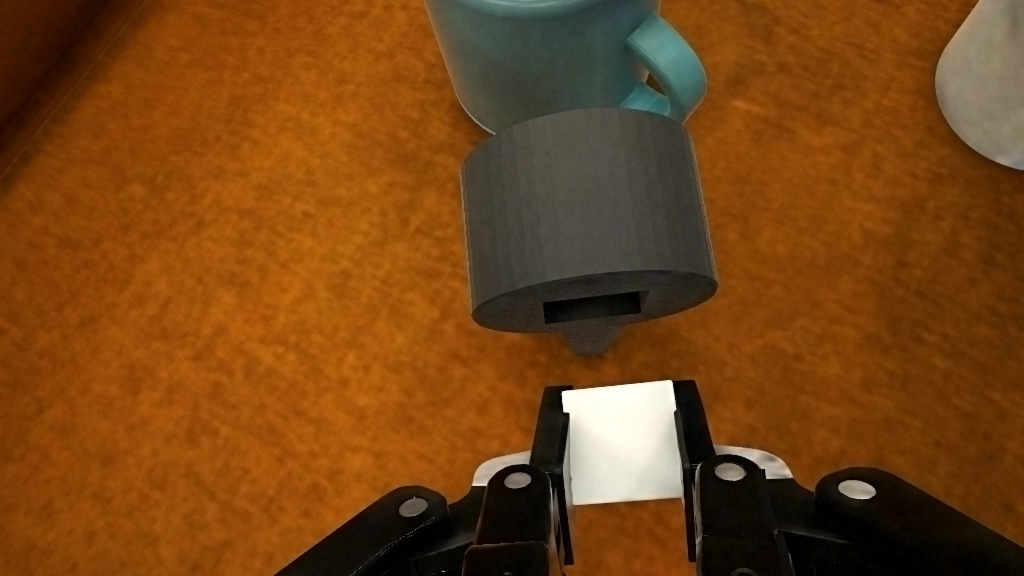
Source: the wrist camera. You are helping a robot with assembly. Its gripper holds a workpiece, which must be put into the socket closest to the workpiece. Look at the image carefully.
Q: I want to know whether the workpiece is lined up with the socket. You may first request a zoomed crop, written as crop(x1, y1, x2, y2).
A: crop(390, 190, 760, 560)
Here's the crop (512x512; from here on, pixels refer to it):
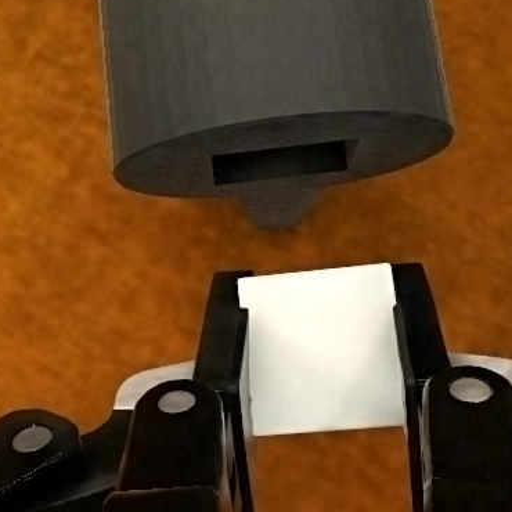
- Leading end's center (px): x=316, y=277
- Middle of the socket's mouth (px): x=281, y=163
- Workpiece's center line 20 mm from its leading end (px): x=331, y=398
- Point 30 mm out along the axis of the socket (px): x=303, y=339
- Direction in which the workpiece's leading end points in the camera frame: [-0.08, -0.96, 0.26]

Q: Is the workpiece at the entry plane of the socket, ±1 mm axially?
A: No
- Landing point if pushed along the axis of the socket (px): x=301, y=164
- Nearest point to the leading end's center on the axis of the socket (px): x=295, y=278
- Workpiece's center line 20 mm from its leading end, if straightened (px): x=332, y=398

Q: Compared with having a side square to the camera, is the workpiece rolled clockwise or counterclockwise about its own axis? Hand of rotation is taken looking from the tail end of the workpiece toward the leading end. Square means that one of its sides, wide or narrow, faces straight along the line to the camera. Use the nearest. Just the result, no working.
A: Counterclockwise

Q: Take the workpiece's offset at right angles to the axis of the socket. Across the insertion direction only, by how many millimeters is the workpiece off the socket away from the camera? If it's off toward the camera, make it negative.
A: +2.8 mm

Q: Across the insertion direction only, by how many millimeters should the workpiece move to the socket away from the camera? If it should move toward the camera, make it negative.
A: -2.8 mm

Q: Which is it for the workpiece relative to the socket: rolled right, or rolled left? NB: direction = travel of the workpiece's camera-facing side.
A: Left

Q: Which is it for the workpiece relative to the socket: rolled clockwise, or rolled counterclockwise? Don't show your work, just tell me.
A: Counterclockwise

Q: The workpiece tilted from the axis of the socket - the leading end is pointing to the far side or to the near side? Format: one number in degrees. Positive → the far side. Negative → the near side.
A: +1

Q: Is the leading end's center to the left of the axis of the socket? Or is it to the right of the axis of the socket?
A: Right
